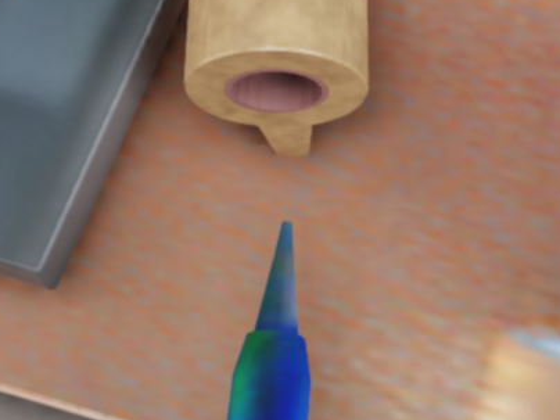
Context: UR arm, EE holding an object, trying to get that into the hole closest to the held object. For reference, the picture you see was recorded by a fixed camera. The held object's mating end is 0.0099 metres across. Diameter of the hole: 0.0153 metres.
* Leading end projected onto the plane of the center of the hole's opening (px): (290, 70)
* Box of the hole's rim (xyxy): [230, 71, 322, 110]
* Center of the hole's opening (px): (276, 91)
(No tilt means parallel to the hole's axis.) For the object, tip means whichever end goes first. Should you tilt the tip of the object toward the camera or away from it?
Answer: toward
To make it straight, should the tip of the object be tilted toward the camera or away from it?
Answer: The tip should be tilted 5° toward the camera.
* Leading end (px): (287, 223)
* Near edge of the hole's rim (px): (277, 71)
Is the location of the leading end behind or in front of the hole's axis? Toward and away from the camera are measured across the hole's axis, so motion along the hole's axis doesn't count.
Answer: In front
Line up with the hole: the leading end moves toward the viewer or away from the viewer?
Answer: Away
